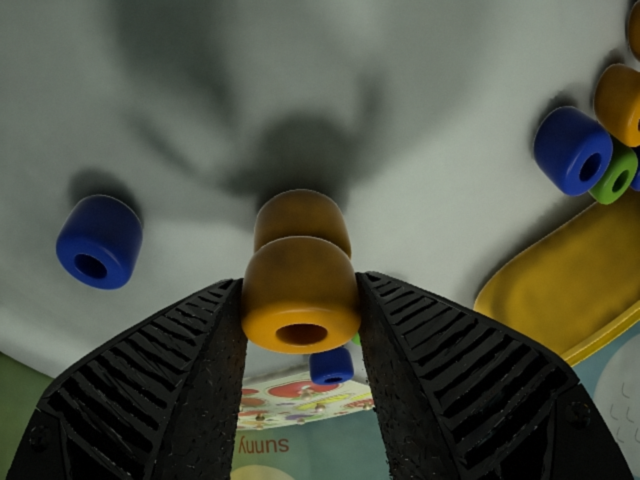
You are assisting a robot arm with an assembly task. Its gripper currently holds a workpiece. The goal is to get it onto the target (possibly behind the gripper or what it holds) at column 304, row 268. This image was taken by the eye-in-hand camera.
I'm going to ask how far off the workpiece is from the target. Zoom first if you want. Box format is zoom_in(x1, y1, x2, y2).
zoom_in(190, 200, 380, 390)
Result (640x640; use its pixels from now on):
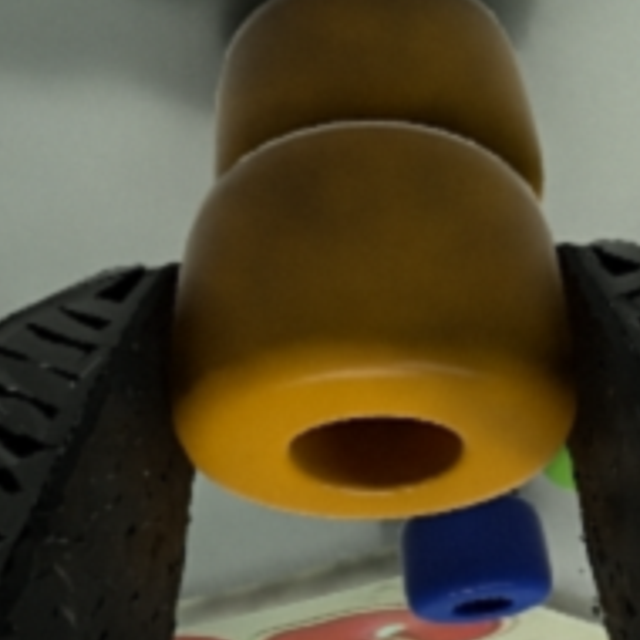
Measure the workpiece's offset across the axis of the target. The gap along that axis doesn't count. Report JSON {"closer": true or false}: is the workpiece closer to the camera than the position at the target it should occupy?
{"closer": true}
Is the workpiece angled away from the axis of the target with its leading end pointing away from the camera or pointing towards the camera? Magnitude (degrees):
0°
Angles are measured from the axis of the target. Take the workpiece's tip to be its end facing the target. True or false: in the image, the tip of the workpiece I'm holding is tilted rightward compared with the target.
True
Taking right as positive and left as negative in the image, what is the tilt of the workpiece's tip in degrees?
3°
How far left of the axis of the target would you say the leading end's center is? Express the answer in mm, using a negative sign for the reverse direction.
1.3
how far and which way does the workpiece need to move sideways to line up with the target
1.3 mm right
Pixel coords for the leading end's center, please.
(368, 230)
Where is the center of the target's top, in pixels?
(384, 229)
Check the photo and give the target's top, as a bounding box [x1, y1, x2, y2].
[225, 118, 540, 315]
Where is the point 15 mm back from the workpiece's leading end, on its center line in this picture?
(374, 403)
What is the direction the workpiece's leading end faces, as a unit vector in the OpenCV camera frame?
[-0.07, -0.73, 0.68]
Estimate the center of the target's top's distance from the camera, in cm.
8.0 cm
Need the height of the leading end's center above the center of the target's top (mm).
2.4 mm
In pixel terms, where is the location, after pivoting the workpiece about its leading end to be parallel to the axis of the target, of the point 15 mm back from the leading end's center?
(386, 402)
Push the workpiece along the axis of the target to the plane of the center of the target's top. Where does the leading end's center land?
(365, 206)
